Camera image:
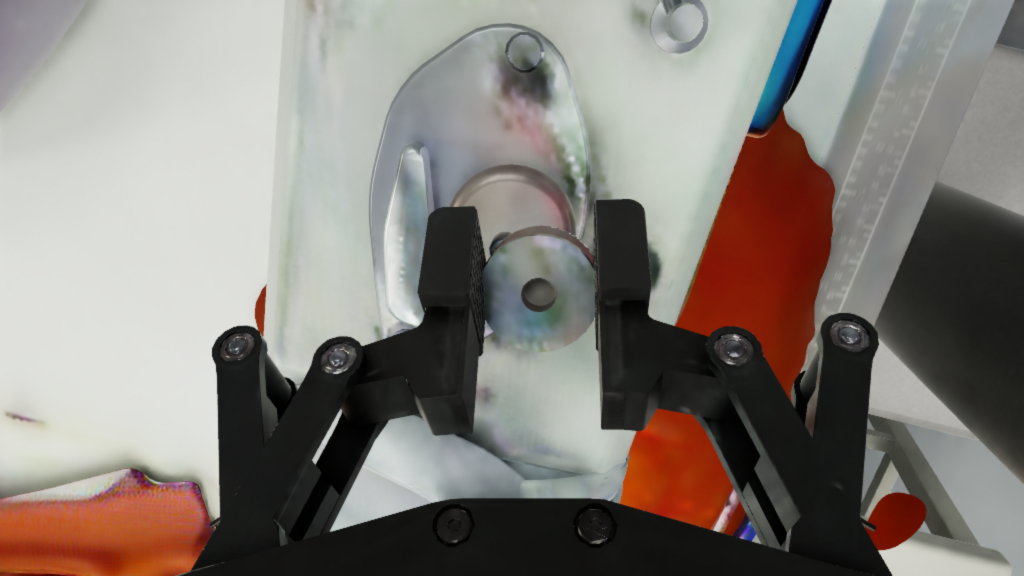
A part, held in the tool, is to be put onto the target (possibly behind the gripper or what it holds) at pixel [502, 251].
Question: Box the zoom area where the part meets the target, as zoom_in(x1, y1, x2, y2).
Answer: zoom_in(470, 200, 640, 370)
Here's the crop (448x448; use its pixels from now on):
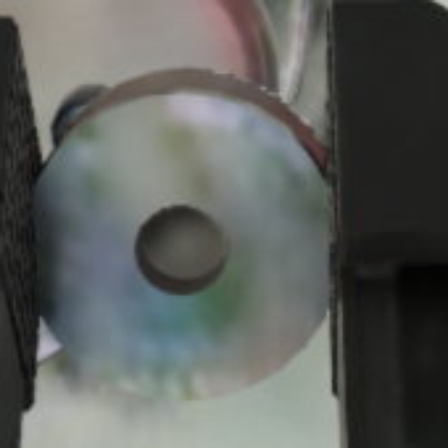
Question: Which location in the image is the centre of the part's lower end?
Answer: (188, 217)
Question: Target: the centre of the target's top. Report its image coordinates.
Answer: (86, 136)
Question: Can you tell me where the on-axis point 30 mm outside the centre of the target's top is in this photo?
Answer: (35, 285)
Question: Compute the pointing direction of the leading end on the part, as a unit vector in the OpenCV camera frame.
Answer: [0.09, -0.28, 0.96]
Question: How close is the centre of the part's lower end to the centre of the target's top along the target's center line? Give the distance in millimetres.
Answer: 8.2 mm
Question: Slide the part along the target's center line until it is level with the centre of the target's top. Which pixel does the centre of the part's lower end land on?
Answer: (193, 180)
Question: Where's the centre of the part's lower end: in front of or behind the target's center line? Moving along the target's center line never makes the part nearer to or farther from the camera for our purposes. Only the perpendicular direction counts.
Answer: behind
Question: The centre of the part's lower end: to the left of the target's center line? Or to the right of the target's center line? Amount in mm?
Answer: right, 8.5 mm
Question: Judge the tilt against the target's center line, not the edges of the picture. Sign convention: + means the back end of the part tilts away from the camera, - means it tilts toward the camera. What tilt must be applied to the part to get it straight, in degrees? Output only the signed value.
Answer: +4
